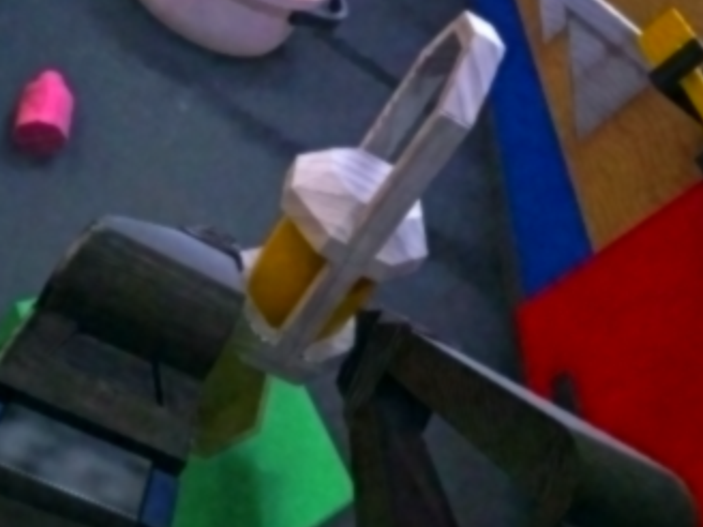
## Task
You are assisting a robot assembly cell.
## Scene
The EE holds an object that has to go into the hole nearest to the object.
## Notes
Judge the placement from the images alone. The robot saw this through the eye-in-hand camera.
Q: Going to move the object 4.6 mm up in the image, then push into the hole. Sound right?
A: Not yet. Swing the object's rear end 10 degrees down in the image and 5 degrees towards the camera, pivoting on its leading end. Then make that move, and slide it straight in.
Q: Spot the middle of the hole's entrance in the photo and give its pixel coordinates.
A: [200, 367]
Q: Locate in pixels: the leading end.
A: [278, 322]
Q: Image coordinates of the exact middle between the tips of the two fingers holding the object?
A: [289, 280]
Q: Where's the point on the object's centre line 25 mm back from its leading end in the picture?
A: [334, 242]
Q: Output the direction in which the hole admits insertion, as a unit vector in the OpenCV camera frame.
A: [-0.58, 0.64, 0.50]
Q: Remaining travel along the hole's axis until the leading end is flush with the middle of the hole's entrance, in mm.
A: 29.9 mm
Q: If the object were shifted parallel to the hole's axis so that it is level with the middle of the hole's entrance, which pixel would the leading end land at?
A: [212, 381]
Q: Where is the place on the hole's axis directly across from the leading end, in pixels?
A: [264, 306]
